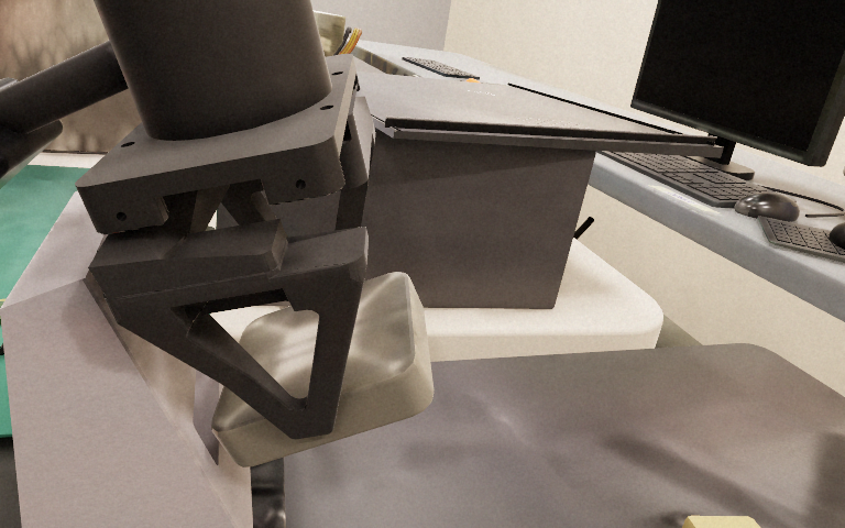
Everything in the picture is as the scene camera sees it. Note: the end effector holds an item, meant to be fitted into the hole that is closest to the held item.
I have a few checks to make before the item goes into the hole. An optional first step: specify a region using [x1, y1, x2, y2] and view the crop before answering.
[130, 148, 510, 528]
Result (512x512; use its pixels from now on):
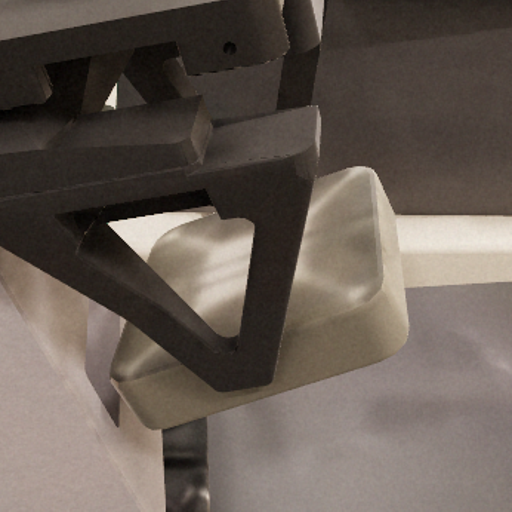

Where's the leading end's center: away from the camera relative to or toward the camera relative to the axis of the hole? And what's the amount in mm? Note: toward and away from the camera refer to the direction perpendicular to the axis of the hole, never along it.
toward, 5 mm

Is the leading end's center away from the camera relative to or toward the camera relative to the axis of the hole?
toward

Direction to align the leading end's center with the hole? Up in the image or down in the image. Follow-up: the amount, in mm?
up, 5 mm

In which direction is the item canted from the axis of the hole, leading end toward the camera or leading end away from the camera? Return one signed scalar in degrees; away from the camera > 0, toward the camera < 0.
15

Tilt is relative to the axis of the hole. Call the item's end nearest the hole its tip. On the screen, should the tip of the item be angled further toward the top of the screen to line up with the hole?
No

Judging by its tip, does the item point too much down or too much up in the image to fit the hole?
up
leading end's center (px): (146, 325)
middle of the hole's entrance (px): (105, 321)
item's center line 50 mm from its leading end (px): (306, 272)
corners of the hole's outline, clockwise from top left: (93, 233), (120, 283), (119, 431), (84, 372)
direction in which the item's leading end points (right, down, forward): [-0.94, 0.32, 0.14]
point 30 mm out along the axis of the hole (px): (202, 283)
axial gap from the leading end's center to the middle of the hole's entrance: 12 mm
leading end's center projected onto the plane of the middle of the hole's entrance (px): (107, 340)
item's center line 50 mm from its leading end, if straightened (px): (309, 260)
